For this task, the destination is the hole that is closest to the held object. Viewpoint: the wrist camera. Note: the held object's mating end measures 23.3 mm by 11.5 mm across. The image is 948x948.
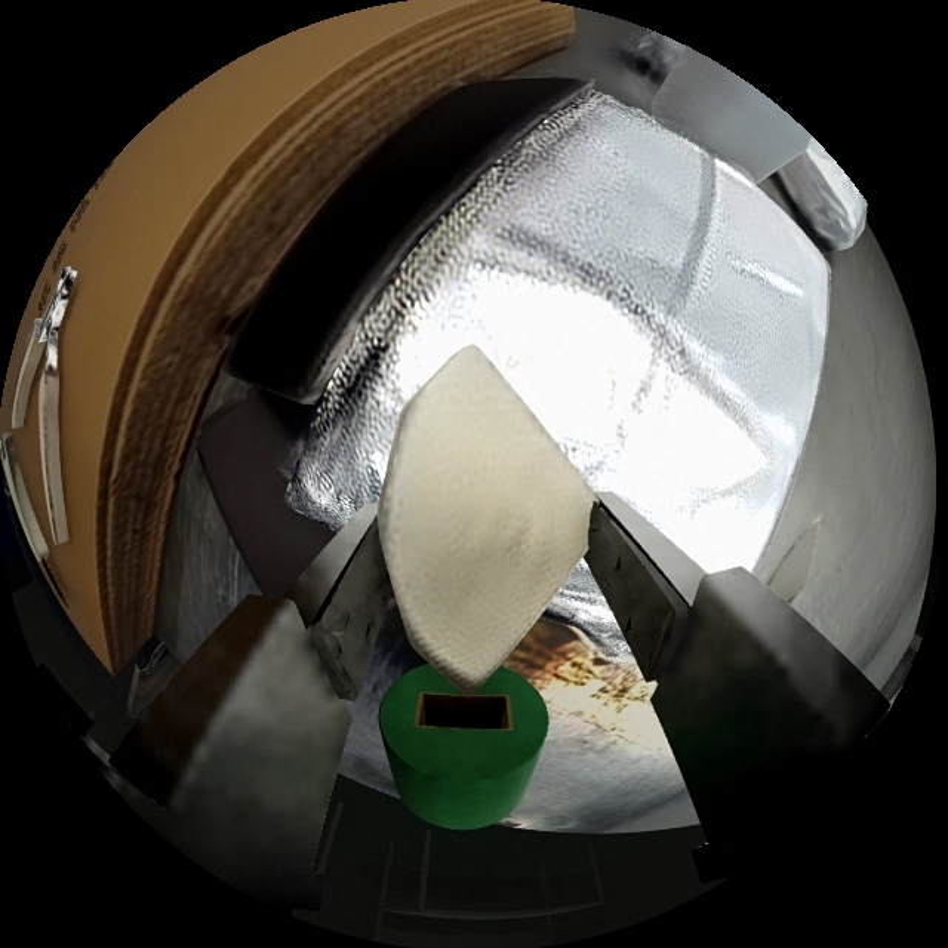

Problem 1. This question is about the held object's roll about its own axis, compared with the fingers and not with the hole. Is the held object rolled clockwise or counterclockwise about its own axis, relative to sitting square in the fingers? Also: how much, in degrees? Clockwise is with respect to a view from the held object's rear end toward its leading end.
18° counterclockwise
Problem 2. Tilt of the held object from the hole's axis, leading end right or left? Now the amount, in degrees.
0°
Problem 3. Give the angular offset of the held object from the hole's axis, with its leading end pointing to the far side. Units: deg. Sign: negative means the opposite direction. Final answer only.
0
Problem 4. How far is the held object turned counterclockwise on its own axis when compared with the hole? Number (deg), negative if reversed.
18
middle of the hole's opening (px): [464, 711]
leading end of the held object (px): [463, 681]
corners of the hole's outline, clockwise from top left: [423, 693], [505, 696], [509, 728], [418, 725]
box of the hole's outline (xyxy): [418, 693, 509, 728]
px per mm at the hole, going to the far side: 2.6
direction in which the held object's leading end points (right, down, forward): [-0.04, 0.98, 0.18]
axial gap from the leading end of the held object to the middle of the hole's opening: 13.4 mm
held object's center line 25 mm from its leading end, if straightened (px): [466, 604]
